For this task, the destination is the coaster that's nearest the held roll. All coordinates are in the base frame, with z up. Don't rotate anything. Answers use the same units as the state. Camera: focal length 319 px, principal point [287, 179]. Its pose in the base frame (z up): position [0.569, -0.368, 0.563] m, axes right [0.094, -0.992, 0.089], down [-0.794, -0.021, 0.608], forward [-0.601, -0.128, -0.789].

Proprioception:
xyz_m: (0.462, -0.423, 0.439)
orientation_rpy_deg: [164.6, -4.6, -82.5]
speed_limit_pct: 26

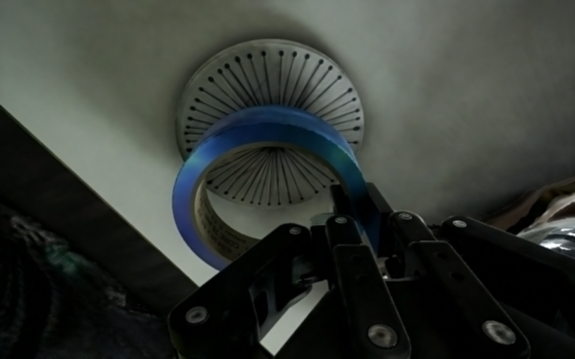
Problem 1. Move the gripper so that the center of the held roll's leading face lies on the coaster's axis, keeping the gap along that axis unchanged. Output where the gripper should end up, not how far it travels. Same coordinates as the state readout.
(0.485, -0.422, 0.439)
